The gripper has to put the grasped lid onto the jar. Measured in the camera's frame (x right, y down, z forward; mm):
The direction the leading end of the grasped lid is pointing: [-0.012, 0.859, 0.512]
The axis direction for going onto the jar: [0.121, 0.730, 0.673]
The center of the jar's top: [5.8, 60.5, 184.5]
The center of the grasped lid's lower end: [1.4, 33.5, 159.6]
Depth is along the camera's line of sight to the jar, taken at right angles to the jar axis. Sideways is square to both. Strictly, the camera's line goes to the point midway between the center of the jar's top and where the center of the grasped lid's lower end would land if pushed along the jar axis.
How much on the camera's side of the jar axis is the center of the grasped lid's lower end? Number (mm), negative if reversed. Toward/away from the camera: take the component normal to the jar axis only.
0
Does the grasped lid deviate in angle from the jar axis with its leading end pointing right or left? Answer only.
Left
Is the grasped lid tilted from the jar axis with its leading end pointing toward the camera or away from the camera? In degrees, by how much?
11 deg toward
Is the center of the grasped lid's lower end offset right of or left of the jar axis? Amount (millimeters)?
0 mm
